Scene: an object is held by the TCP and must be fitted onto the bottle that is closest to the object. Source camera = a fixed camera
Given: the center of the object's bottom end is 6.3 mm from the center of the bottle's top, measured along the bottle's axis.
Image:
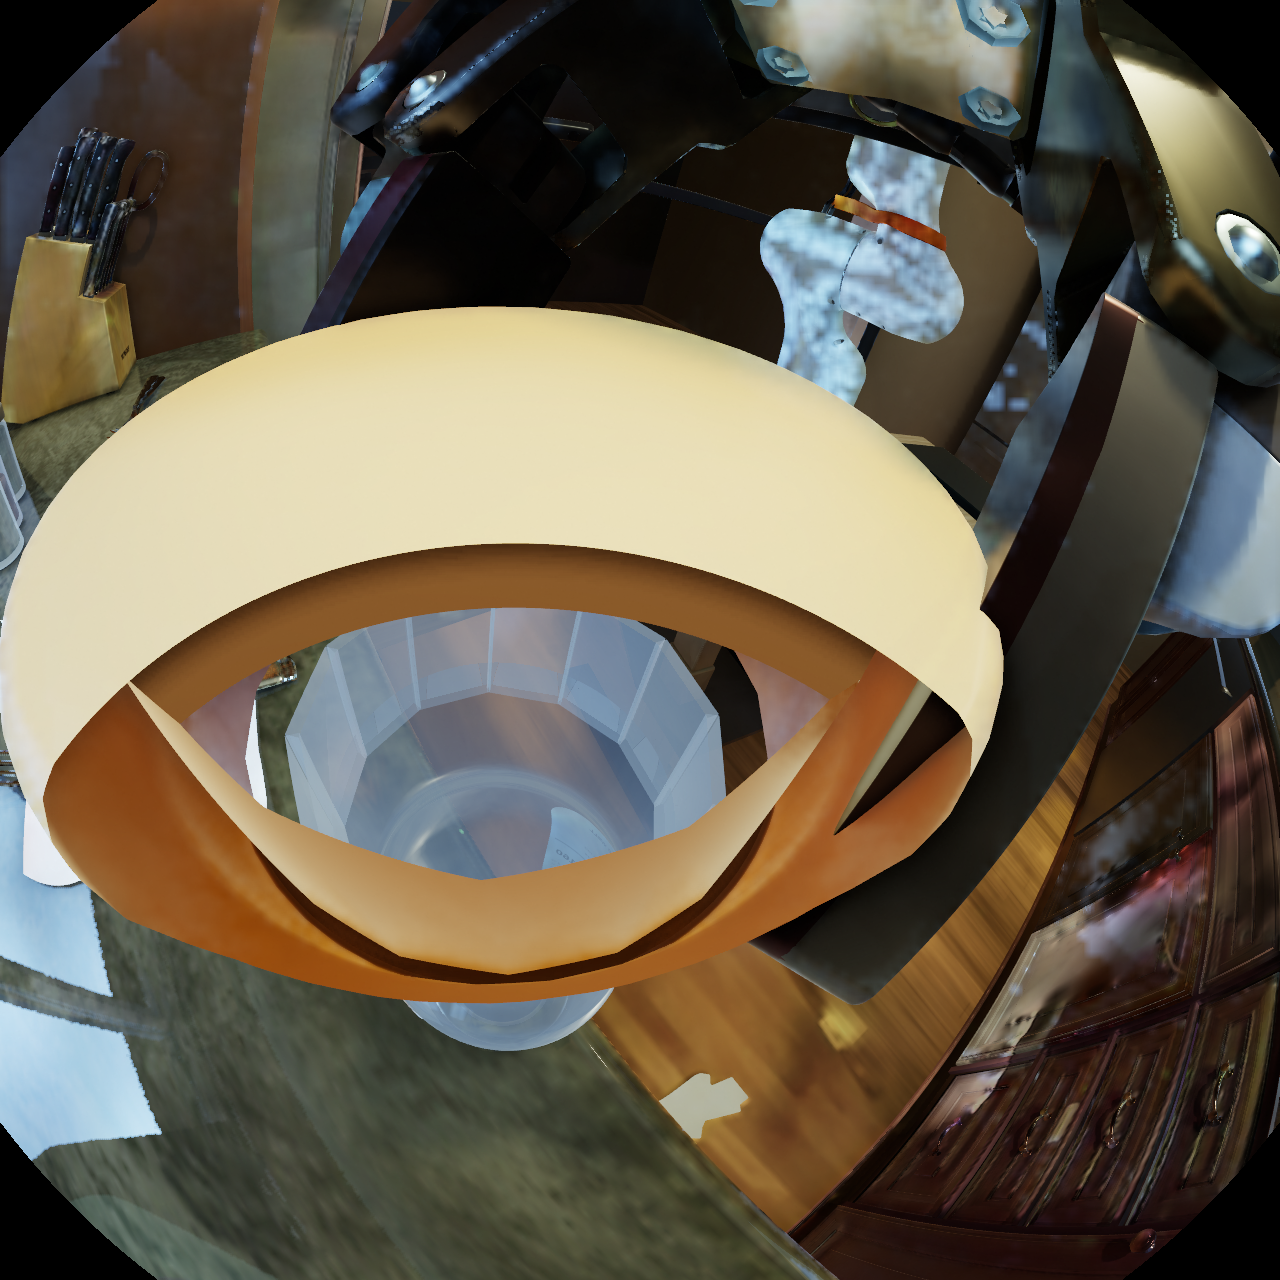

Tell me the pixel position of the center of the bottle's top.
(513,727)
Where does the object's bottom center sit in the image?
(503,696)
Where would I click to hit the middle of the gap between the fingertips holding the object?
(494,708)
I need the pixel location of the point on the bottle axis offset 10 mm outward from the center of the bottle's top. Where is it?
(521,654)
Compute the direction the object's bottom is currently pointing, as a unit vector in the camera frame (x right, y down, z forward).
[-0.16, 0.70, 0.70]
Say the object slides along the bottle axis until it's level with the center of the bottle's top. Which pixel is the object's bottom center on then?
(500,738)
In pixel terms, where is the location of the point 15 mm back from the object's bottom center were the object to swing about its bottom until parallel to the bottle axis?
(518,544)
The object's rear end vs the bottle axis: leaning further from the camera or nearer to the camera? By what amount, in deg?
Further, 2°
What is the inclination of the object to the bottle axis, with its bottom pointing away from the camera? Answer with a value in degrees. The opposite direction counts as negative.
-2
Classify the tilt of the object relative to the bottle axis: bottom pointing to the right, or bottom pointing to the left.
Right
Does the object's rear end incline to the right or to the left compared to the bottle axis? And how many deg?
Left, 4°
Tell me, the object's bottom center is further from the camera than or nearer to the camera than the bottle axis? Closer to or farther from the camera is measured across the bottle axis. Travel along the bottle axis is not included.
Nearer
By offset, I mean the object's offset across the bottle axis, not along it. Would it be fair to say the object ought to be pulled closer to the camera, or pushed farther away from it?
pushed
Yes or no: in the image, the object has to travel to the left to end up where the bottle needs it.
No
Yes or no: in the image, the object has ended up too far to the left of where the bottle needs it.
Yes
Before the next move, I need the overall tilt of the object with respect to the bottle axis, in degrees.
5°
